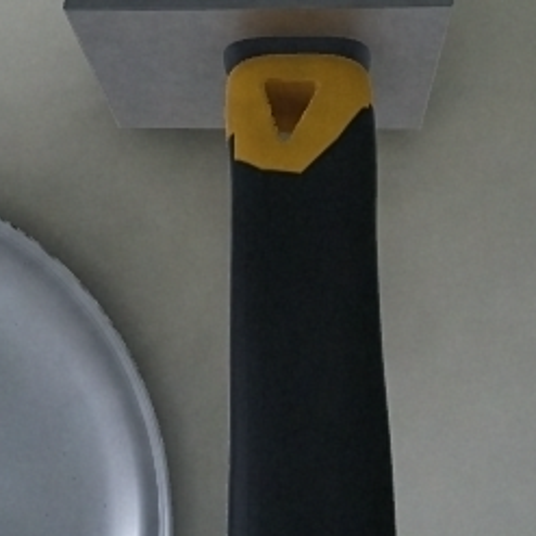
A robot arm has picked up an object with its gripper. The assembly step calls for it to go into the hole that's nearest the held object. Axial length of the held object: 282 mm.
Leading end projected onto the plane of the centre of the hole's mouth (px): (297, 64)

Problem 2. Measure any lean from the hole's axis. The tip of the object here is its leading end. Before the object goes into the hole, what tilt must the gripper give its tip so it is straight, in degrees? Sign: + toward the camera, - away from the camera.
+5°

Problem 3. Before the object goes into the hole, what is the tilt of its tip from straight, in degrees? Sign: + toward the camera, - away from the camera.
-5°
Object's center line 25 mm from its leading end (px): (298, 160)
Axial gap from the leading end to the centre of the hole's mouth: 2.2 mm

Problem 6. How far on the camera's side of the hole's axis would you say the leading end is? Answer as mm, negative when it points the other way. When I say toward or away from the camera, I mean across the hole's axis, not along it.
0.2
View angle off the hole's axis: 58°
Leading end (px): (297, 71)

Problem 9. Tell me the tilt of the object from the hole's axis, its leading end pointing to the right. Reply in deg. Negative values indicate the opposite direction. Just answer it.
-1
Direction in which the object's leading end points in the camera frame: [0.04, -0.81, 0.59]
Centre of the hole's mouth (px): (296, 64)
